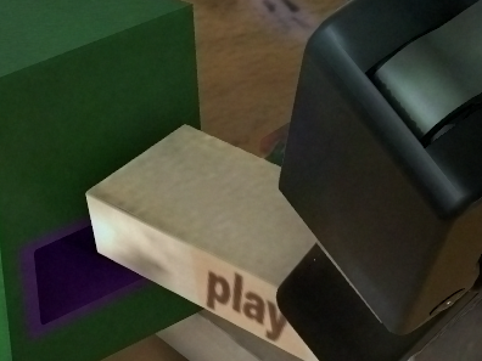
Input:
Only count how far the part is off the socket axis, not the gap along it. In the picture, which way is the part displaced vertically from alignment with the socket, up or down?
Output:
Up
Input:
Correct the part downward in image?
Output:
Yes
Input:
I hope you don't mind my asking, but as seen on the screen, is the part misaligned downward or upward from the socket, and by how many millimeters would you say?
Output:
Upward, 16.0 mm
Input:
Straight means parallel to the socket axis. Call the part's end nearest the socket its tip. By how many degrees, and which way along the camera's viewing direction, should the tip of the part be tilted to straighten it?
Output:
4° away from the camera
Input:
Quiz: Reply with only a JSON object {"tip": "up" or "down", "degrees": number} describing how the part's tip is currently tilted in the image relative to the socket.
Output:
{"tip": "up", "degrees": 4}
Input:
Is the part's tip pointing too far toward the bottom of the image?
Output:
No
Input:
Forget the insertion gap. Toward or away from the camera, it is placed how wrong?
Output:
Too much toward the camera
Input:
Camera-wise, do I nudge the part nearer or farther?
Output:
farther
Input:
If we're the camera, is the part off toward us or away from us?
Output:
toward us
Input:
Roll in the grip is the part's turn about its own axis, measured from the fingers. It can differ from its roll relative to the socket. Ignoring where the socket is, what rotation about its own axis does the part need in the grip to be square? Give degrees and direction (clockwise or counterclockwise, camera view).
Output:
11° clockwise
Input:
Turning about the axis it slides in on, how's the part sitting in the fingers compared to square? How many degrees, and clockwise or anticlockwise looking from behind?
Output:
11 degrees anticlockwise
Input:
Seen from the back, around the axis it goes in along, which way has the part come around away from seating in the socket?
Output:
Counterclockwise
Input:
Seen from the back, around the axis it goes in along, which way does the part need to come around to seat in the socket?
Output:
Clockwise
